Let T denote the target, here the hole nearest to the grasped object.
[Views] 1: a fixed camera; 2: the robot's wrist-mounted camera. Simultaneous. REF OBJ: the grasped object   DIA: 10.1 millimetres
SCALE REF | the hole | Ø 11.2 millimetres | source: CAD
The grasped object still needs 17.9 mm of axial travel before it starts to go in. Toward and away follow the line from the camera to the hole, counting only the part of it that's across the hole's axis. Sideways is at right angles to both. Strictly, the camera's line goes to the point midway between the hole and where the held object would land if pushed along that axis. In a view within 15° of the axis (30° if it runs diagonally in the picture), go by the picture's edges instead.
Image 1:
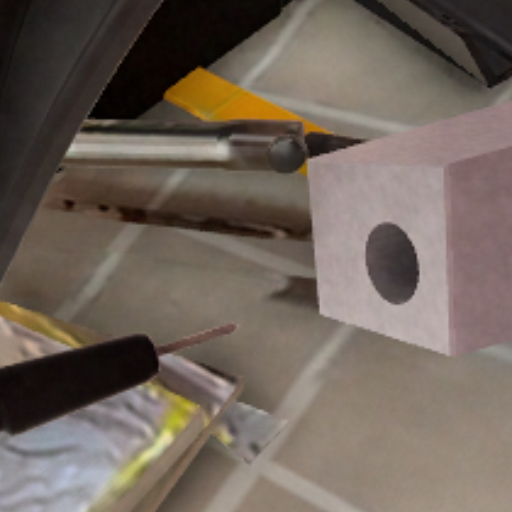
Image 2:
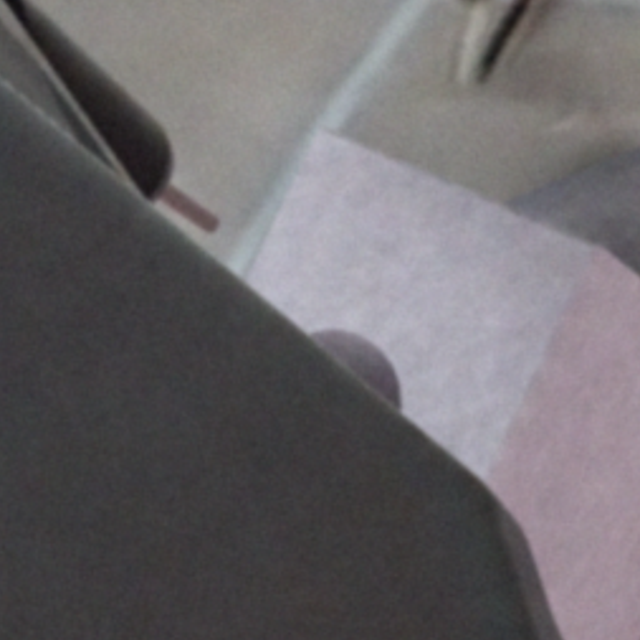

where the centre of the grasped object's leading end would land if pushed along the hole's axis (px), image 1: (359, 290)
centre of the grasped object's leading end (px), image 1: (240, 324)
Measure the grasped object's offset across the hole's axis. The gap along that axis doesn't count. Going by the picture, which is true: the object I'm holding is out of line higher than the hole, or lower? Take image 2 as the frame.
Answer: higher
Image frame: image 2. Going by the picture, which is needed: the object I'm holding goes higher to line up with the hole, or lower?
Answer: lower
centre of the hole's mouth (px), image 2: (329, 405)
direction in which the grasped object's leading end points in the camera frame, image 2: [0.50, 0.37, 0.78]
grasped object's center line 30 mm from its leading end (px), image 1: (40, 391)
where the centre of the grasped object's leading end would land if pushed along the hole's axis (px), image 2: (318, 285)
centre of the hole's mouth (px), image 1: (391, 263)
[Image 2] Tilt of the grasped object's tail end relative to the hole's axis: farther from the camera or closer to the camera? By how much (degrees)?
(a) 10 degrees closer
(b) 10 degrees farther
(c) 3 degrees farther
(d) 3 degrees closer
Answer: c
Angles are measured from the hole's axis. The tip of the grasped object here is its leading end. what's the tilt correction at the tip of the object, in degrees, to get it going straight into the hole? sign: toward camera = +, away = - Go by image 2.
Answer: -3°
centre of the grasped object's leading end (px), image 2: (219, 229)
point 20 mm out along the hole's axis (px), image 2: (216, 352)
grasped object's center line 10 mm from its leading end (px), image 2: (153, 184)
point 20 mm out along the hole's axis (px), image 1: (248, 305)
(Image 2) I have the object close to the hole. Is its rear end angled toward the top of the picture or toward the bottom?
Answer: Top
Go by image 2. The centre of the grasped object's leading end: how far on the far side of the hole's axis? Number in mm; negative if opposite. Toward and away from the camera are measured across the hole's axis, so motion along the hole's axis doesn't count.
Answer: 5.1
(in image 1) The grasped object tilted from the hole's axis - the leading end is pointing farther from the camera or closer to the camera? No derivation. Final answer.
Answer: closer
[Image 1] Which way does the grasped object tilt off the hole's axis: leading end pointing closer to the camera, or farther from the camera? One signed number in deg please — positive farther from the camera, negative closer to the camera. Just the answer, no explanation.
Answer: -4
